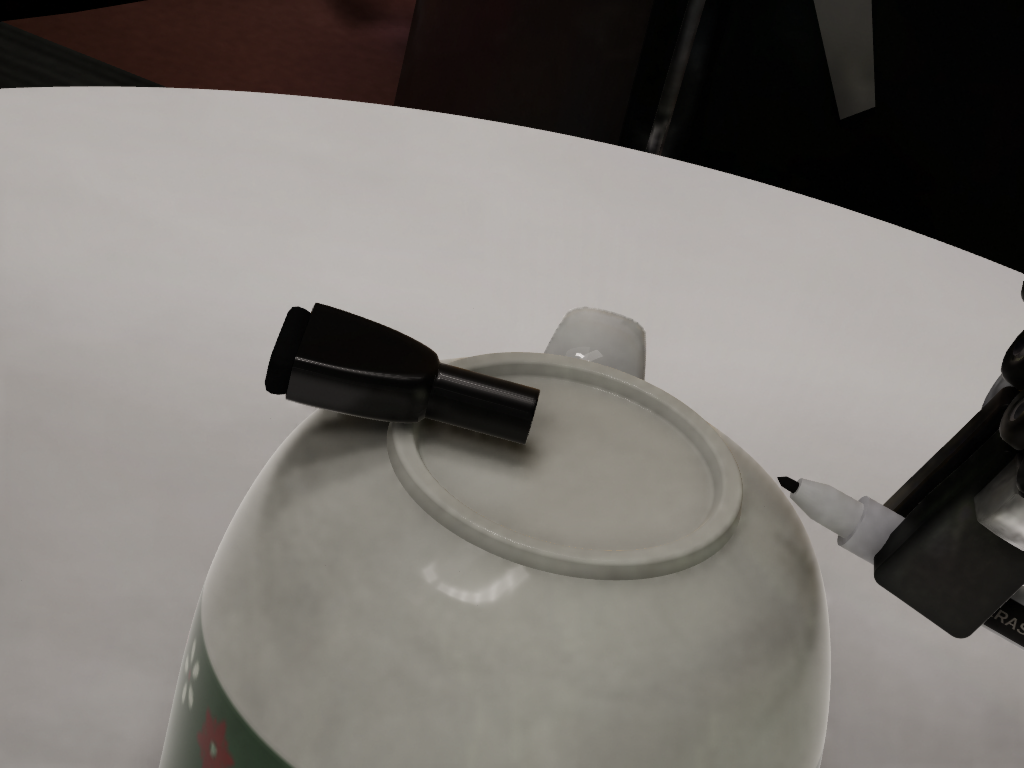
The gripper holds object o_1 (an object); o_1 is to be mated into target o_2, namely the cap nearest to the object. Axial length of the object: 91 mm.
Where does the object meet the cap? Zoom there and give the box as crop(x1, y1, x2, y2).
crop(440, 248, 960, 768)
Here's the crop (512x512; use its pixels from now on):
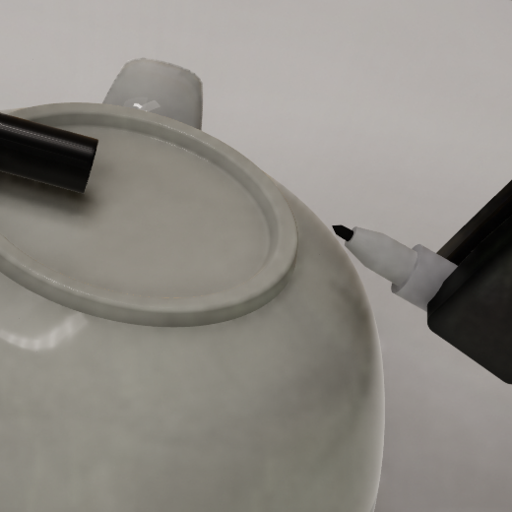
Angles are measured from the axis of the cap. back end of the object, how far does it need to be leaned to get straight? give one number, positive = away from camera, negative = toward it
-12.7°
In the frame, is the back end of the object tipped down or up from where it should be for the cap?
down
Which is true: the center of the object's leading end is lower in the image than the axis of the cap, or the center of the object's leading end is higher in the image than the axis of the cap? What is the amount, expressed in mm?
1 mm higher
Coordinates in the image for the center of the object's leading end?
(331, 225)
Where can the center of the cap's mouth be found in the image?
(91, 166)
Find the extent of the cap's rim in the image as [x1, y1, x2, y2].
[86, 146, 97, 186]
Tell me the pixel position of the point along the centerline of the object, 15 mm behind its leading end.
(401, 265)
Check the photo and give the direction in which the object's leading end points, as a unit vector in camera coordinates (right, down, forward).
[-0.85, -0.49, -0.19]
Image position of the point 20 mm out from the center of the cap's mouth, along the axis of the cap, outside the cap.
(199, 196)
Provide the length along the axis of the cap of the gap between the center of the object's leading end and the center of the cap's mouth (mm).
44
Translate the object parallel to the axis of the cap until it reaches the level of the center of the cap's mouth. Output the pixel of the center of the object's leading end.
(93, 160)
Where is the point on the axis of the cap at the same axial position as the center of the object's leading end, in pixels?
(330, 231)
